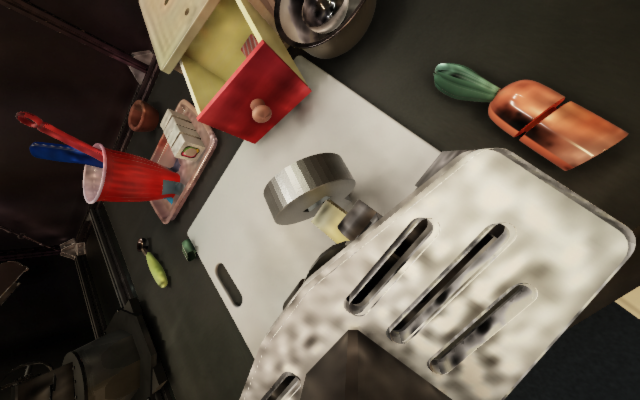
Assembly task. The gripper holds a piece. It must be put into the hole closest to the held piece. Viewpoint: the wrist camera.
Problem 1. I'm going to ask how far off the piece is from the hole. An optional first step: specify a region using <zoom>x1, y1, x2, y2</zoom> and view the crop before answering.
<zoom>270, 160, 370, 260</zoom>
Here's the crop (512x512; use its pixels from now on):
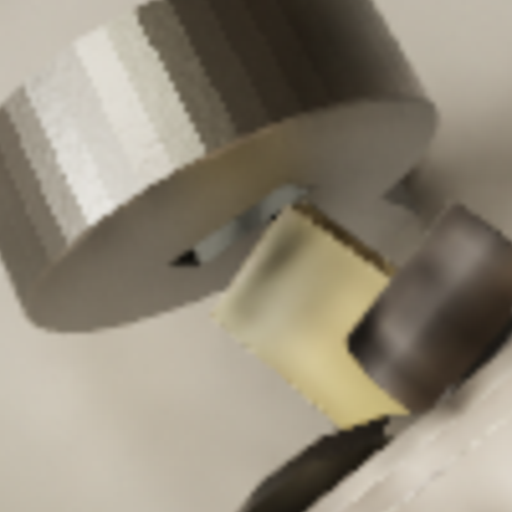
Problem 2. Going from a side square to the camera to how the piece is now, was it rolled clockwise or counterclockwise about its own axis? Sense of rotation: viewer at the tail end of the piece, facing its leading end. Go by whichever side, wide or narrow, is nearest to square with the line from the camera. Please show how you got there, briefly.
Across its leading end, its midline runs from (220, 312) to (296, 200)
Square to the camera, that would run from (213, 313) to (301, 202)
So it's rolled about 18° counterclockwise
Answer: Counterclockwise
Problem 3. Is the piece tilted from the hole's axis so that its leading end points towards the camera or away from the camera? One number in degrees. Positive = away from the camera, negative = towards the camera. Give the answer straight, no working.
+2
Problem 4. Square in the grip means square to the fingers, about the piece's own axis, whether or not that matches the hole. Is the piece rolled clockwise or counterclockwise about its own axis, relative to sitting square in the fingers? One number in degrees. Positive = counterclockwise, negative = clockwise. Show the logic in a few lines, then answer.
Across its leading end, its midline runs from (220, 312) to (296, 200)
Square in the fingers, that would run from (221, 312) to (295, 200)
So it's rolled about 0°
Answer: 0
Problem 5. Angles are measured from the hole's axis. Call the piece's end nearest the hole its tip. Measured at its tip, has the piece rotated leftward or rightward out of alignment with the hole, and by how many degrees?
Leftward, 24°
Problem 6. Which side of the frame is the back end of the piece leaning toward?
Right
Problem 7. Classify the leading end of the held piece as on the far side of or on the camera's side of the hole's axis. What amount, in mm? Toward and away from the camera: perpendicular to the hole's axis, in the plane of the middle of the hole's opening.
Can't tell exactly from this view: probably between 2.0 mm to the far side and 16.0 mm to the far side. I'd look again from closer, or from another side.
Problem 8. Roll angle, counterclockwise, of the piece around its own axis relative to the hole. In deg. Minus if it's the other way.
-1
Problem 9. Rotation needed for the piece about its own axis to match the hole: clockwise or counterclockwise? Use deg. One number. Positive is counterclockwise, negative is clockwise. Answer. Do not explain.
+1
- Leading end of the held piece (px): (257, 257)
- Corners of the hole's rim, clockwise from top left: (166, 265), (283, 185), (313, 189), (200, 265)
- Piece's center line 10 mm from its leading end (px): (302, 293)
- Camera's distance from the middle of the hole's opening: 18.4 cm
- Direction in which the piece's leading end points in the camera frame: [-0.76, -0.59, 0.28]
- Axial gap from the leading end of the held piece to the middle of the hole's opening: 5.1 mm
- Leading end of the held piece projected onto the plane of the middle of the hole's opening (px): (245, 232)
